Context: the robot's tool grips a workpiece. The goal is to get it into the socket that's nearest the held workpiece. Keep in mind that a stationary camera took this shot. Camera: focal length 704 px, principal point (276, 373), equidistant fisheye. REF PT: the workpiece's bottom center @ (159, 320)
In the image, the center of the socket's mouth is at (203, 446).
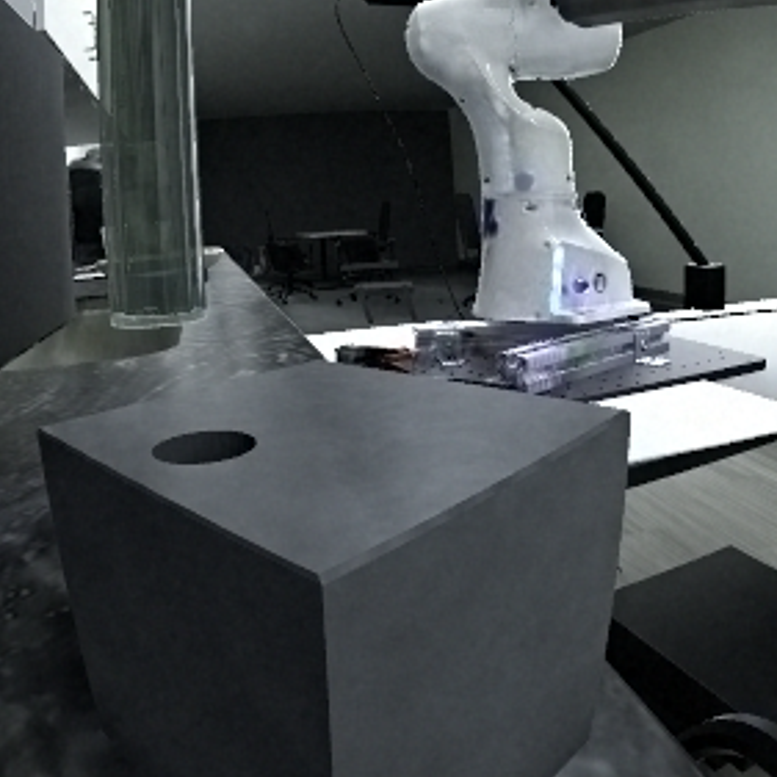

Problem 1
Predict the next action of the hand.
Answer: Move the workpiece 3 mm right and 7 mm away from the camera. Then slide it straight in.

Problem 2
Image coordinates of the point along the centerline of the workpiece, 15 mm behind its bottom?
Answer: (150, 170)

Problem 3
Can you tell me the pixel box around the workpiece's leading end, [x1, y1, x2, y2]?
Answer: [110, 314, 207, 327]

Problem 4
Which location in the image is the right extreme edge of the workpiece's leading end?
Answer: (207, 317)

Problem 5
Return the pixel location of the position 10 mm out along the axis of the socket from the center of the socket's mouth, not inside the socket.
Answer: (194, 361)

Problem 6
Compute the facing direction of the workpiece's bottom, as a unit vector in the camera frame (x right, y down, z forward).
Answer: [0.05, 0.98, 0.20]

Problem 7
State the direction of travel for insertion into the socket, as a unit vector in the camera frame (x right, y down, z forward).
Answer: [0.08, 0.97, 0.21]

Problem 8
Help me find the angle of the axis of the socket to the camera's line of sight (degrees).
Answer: 72.3

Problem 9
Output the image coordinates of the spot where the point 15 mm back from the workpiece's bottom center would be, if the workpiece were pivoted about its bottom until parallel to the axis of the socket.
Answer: (145, 170)

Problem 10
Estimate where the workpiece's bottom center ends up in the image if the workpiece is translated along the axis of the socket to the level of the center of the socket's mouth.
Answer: (176, 470)

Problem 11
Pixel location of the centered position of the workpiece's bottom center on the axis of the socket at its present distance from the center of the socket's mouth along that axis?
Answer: (189, 309)
